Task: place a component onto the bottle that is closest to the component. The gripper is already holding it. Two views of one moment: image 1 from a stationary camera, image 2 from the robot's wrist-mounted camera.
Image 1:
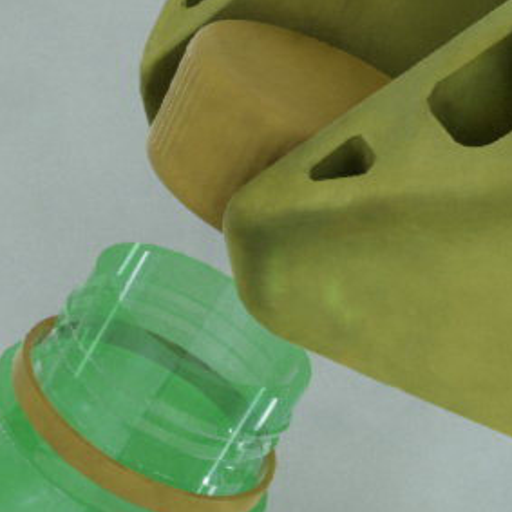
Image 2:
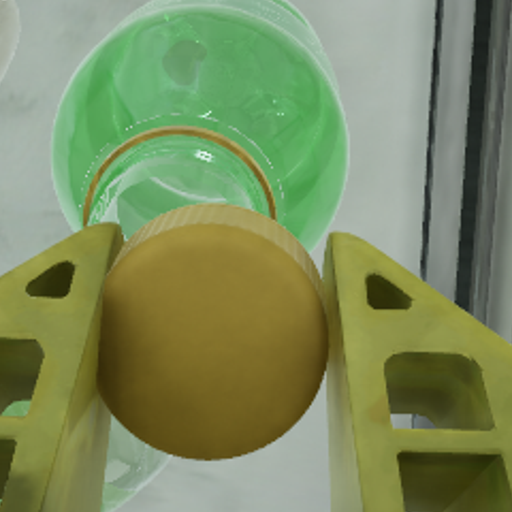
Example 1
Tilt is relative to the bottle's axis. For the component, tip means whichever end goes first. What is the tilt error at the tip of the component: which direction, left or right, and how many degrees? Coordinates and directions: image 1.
Right, 5°
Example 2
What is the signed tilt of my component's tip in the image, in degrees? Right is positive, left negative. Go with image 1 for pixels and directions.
5°
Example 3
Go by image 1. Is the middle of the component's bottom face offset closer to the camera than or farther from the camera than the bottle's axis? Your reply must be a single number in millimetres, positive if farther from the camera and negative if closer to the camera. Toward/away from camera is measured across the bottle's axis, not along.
8.2
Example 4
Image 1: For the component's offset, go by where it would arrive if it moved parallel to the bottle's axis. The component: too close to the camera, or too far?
Too far
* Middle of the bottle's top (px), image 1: (206, 317)
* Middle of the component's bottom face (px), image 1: (280, 197)
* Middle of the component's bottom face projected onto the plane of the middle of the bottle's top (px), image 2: (218, 281)
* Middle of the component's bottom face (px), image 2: (213, 315)
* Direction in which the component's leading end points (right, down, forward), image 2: [0.00, -0.09, 1.00]
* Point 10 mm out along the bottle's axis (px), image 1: (254, 238)
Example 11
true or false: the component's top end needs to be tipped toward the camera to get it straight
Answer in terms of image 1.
false
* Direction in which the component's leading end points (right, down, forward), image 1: [-0.41, 0.77, 0.49]
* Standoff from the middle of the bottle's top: 12.2 mm
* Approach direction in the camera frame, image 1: [-0.49, 0.75, 0.43]
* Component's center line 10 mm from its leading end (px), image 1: (322, 113)
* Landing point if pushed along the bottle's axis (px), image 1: (223, 290)
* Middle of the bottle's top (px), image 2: (171, 249)
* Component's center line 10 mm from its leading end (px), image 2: (208, 339)
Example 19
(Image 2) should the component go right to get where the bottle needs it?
no
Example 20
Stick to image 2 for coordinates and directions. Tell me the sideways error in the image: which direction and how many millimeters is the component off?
Right, 7.5 mm
